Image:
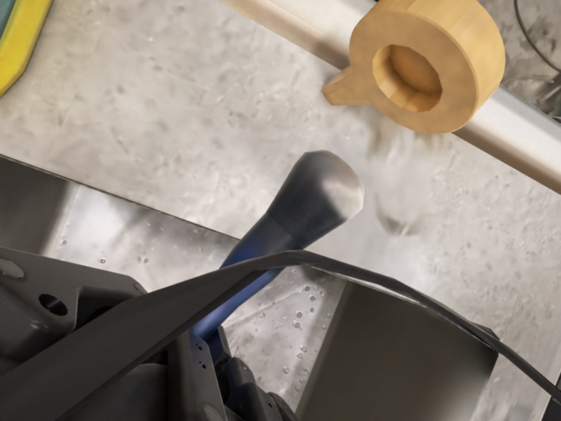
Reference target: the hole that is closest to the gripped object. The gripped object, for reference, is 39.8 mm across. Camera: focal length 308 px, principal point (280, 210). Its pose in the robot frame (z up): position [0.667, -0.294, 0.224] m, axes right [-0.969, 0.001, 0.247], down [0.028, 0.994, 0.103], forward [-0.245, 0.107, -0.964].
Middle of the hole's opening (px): (404, 80)
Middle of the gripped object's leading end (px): (341, 171)
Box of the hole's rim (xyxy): [372, 44, 442, 111]
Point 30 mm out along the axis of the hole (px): (366, 122)
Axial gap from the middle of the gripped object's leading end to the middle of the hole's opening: 56 mm
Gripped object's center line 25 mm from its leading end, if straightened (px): (308, 207)
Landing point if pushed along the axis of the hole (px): (413, 93)
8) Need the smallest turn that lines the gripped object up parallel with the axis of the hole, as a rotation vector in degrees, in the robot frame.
[2, -2, 1]
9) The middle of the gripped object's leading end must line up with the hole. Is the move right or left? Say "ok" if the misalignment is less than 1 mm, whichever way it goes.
Left
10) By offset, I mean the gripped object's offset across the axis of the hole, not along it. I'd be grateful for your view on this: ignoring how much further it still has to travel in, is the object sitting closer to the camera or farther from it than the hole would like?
farther
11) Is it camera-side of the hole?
No.
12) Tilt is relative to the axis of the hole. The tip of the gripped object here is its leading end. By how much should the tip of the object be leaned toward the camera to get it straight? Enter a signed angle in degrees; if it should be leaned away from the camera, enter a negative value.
-2°
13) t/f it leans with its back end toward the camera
false
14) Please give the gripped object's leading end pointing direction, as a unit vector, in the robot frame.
[-0.71, -0.70, 0.04]
